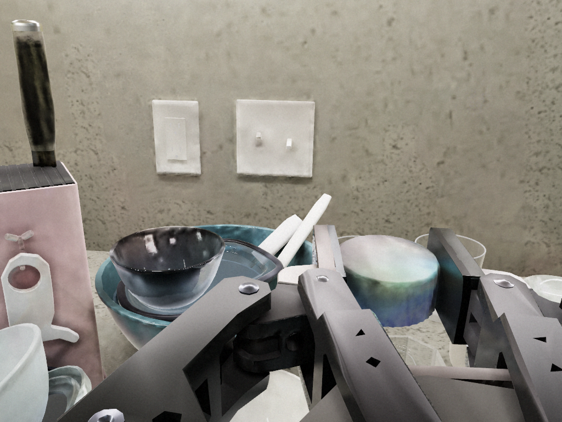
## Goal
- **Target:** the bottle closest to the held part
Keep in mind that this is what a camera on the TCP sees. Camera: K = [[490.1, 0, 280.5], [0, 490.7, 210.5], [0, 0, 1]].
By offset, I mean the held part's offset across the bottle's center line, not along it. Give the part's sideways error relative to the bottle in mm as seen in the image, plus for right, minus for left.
-8.5 mm
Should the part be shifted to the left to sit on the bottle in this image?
No
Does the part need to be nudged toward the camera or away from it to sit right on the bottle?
Toward it
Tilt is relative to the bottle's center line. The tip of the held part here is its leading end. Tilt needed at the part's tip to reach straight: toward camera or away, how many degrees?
Toward, 4°
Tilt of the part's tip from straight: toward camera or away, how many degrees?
Away, 4°
